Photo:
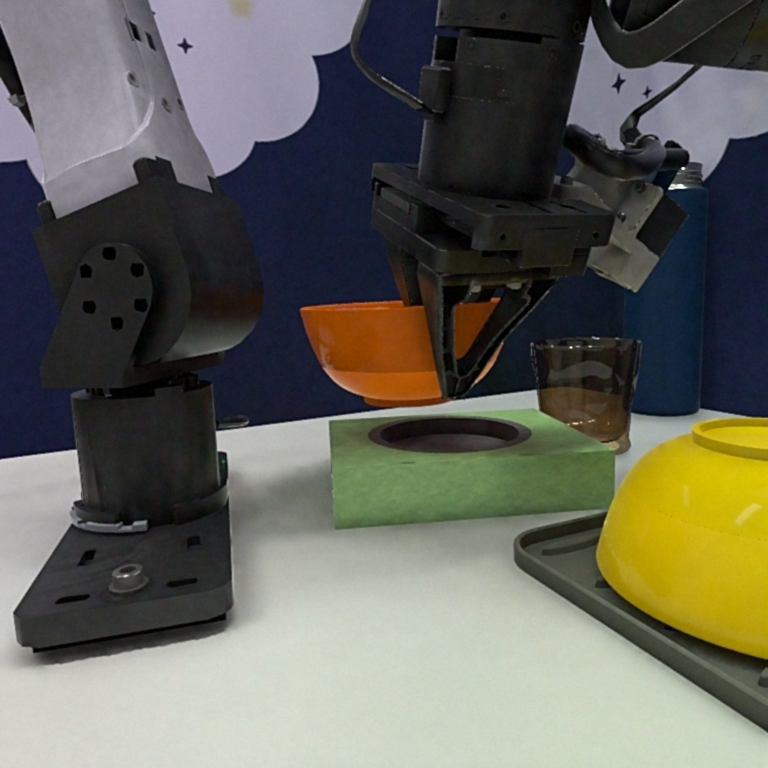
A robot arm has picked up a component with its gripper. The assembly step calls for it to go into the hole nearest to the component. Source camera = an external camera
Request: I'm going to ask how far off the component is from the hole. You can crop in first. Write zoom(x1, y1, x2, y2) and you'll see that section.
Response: zoom(250, 180, 680, 610)
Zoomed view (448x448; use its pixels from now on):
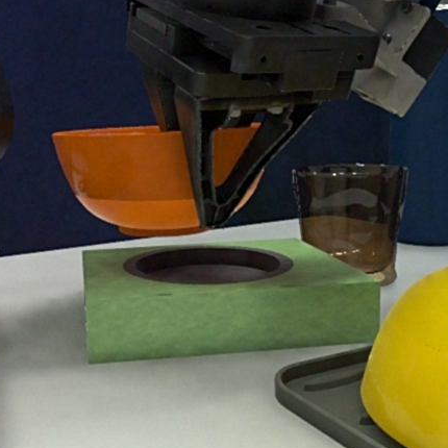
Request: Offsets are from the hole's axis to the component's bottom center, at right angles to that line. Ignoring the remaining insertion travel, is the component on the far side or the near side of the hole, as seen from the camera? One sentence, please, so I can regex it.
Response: It is on the near side.
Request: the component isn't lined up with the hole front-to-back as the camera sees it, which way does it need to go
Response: back, away from the camera
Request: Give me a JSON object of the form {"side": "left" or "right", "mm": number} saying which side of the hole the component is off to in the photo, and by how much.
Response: {"side": "left", "mm": 22}
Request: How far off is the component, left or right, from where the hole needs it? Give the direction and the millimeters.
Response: 22 mm left
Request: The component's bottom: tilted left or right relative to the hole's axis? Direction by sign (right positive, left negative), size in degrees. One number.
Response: 0
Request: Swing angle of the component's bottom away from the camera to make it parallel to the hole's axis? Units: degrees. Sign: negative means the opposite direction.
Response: -1
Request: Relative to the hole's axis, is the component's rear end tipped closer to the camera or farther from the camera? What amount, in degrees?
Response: 1° closer
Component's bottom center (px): (166,227)
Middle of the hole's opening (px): (207,262)
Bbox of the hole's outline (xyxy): [135, 247, 280, 281]
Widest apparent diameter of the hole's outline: 145 px
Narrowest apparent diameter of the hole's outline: 33 px
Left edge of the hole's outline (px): (135,263)
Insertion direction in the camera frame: [0.04, 0.99, 0.15]
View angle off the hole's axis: 77°
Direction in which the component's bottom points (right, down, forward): [0.04, 0.99, 0.16]
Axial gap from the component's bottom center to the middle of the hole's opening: 23 mm
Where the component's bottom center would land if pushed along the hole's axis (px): (167,268)
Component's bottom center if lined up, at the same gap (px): (206,222)
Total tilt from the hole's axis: 1°
